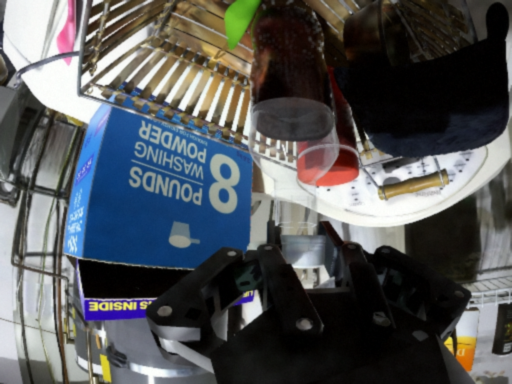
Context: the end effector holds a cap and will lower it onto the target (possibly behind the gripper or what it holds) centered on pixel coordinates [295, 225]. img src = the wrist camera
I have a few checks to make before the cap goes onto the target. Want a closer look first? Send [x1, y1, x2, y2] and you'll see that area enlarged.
[260, 190, 360, 290]
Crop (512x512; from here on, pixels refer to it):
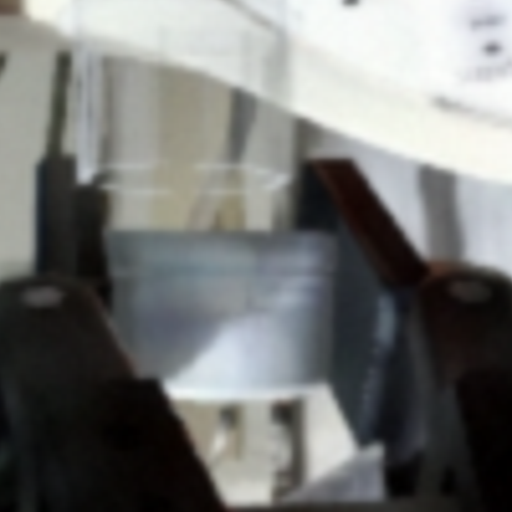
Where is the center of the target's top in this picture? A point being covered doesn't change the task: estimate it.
[182, 180]
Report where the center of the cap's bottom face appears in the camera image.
[212, 233]
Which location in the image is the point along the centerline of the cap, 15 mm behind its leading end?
[208, 353]
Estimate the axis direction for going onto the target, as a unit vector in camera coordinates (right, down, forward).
[0.05, -0.96, 0.27]
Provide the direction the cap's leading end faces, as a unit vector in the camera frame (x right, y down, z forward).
[0.04, -0.98, 0.20]
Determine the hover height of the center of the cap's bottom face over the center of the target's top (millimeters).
5.6 mm
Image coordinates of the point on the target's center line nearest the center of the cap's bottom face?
[181, 226]
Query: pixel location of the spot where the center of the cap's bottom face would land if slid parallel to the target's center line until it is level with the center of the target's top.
[212, 189]
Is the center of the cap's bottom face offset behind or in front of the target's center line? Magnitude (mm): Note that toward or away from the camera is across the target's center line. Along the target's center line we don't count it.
Unclear from this view: somewhere between 6.0 mm in front and 12.0 mm behind. I'd look again from closer, or from another side.
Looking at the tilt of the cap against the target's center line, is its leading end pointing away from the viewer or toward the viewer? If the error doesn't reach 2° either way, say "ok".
Toward
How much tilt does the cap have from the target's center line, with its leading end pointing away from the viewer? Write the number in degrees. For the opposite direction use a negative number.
-4
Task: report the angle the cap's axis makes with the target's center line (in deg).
4°
